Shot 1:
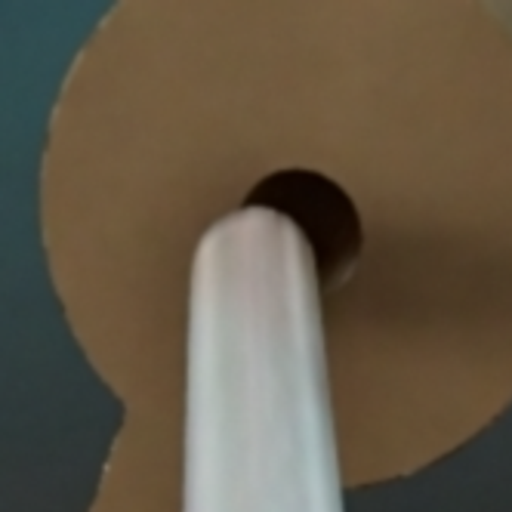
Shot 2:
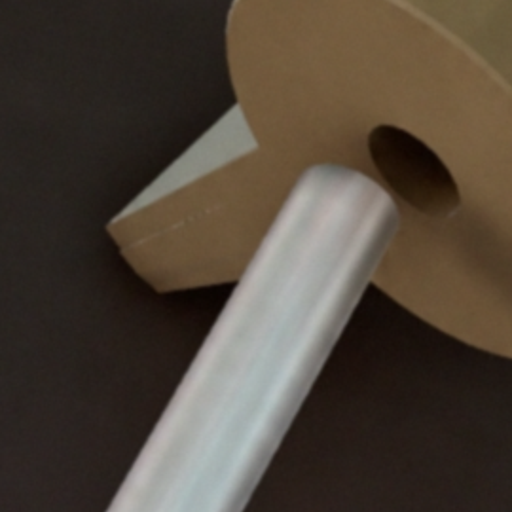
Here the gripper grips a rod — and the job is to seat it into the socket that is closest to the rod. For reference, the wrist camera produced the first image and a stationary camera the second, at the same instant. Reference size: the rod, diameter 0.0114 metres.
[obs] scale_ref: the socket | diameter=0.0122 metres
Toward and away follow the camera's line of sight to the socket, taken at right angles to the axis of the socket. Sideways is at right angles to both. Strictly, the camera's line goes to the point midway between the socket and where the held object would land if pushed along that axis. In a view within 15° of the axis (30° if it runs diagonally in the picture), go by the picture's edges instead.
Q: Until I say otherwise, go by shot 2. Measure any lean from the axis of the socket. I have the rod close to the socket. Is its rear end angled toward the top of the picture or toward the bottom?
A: Bottom
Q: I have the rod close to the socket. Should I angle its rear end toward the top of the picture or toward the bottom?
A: Top
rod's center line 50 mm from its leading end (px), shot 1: [260, 471]
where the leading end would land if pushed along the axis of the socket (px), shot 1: [271, 242]
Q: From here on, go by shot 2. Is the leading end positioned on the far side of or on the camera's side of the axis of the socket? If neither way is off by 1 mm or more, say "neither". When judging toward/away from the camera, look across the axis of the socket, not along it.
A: far side
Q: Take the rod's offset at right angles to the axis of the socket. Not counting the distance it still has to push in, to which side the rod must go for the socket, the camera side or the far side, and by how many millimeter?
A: To the camera side, 1.3 mm.
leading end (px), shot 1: [253, 271]
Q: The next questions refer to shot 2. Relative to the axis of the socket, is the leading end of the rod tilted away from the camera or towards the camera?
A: away
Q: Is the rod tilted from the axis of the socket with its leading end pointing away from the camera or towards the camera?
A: away
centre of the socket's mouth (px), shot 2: [413, 171]
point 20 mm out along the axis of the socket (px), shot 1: [246, 321]
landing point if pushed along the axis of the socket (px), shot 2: [393, 159]
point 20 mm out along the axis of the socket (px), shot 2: [289, 294]
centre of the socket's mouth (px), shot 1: [298, 235]
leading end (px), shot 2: [349, 202]
